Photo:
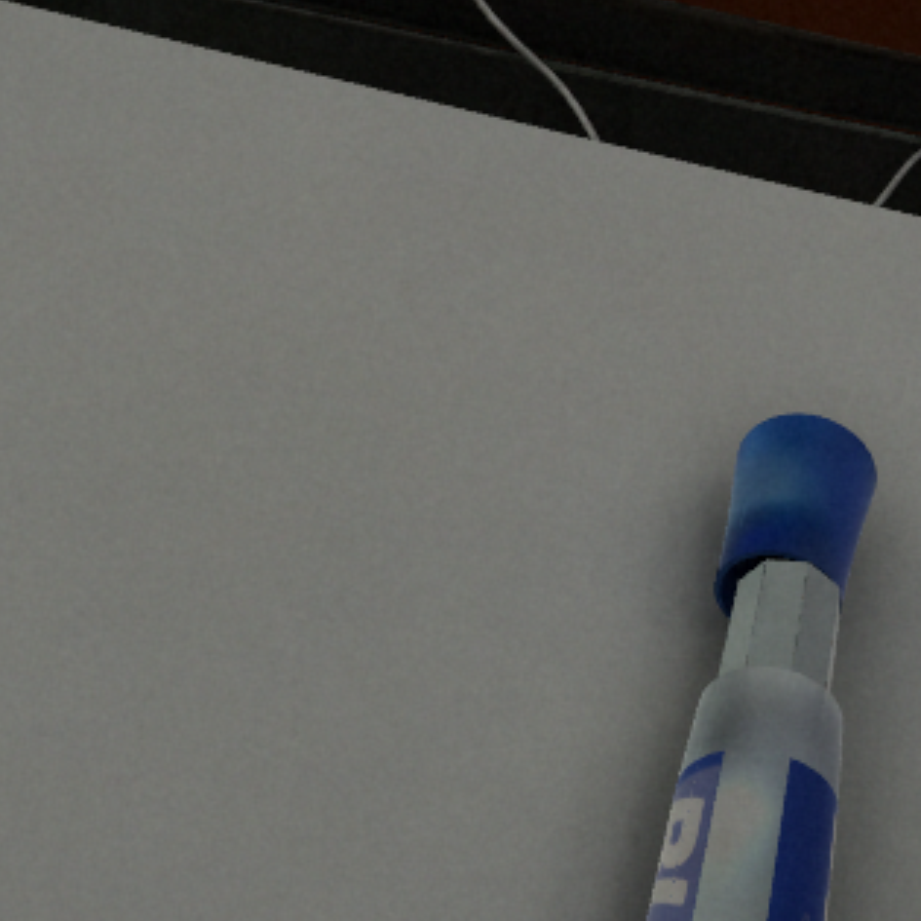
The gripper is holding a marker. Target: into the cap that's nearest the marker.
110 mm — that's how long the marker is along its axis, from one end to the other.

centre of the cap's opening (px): (777, 598)
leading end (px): (789, 599)
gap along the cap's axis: 1.1 mm
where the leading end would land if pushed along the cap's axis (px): (790, 593)
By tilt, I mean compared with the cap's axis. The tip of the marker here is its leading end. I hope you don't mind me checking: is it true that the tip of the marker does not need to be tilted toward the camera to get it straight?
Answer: No
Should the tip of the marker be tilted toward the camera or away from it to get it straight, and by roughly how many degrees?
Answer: Toward the camera, 4.0°
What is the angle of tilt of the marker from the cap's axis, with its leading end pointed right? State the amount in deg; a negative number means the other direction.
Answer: -2.1
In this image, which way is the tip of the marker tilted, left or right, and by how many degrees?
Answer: Left, 2.1 degrees
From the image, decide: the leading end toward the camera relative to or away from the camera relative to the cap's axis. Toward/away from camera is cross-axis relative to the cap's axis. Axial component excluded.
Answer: toward
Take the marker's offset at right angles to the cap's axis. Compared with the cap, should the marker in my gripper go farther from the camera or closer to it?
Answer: It should go farther from the camera.
